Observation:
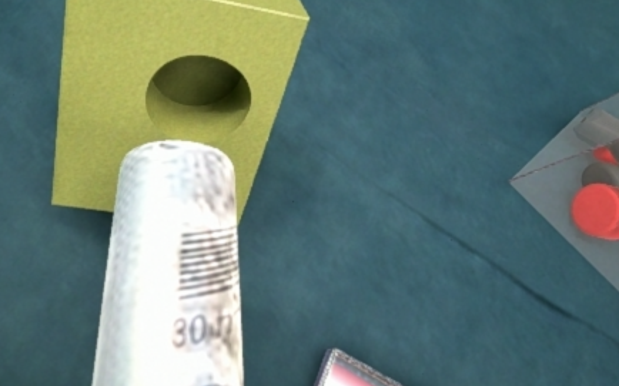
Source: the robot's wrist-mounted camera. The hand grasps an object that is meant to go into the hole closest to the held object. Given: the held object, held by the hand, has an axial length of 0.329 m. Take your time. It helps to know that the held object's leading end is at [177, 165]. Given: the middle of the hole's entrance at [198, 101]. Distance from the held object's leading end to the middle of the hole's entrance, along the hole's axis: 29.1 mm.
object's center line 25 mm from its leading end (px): [174, 242]
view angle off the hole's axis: 31°
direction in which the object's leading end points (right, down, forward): [-0.01, -0.85, 0.53]
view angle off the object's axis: 63°
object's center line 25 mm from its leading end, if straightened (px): [177, 221]
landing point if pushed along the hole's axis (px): [178, 115]
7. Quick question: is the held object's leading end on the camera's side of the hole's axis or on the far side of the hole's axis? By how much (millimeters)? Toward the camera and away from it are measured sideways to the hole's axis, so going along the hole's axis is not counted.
5.7 mm to the far side
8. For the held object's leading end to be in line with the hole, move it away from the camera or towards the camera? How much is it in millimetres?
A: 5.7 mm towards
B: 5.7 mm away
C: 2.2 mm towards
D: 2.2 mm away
A
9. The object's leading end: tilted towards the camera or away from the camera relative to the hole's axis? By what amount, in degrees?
25° towards
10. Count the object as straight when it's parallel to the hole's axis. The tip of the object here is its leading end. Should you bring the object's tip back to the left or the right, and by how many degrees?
The left, 3°
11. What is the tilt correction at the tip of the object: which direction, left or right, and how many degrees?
Left, 3°
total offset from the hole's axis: 9.3 mm
